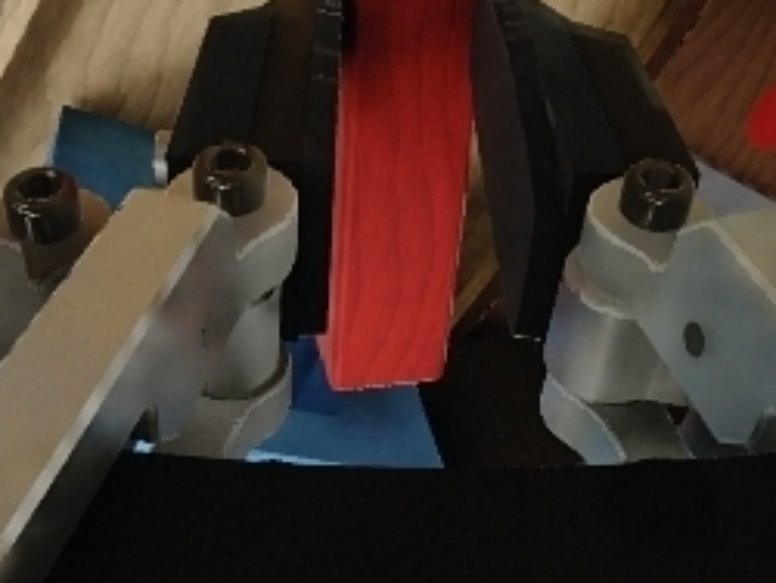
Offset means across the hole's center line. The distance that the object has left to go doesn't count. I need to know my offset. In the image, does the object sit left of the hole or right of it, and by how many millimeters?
Right of it, 13.9 mm

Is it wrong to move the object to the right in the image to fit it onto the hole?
Yes

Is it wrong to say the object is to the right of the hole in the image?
No

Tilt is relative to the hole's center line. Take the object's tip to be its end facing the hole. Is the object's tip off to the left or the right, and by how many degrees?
The right, 19°

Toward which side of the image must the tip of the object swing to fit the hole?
Left
